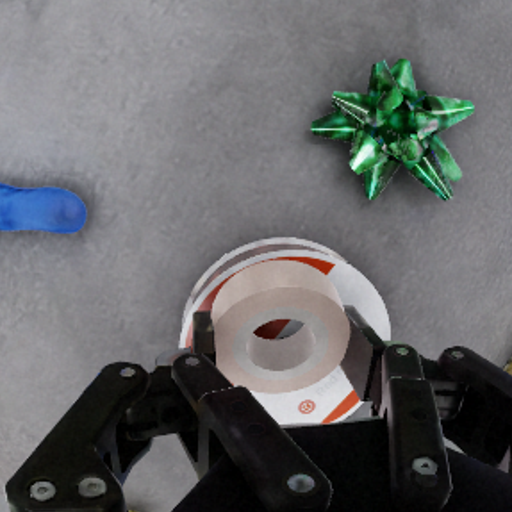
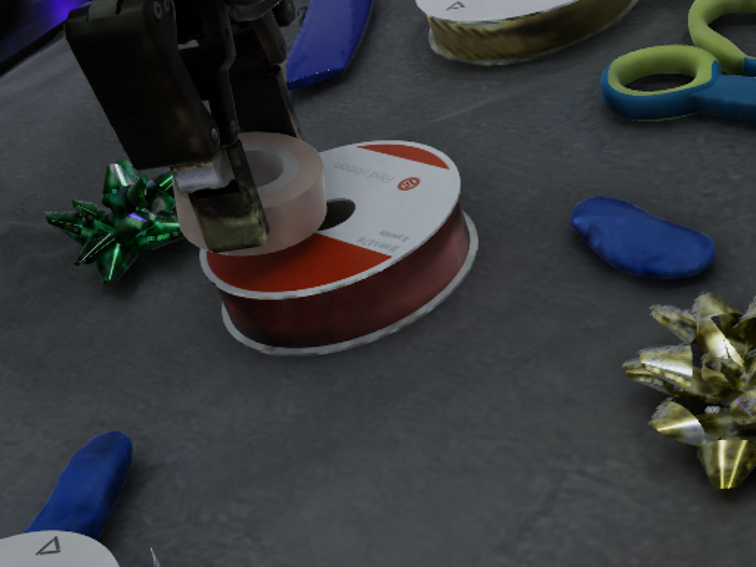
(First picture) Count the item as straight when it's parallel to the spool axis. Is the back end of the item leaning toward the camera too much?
No

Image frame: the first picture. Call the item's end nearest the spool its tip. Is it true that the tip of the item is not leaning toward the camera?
No

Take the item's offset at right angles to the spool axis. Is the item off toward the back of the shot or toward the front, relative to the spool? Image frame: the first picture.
Toward the front

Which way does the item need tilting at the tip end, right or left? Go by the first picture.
Left
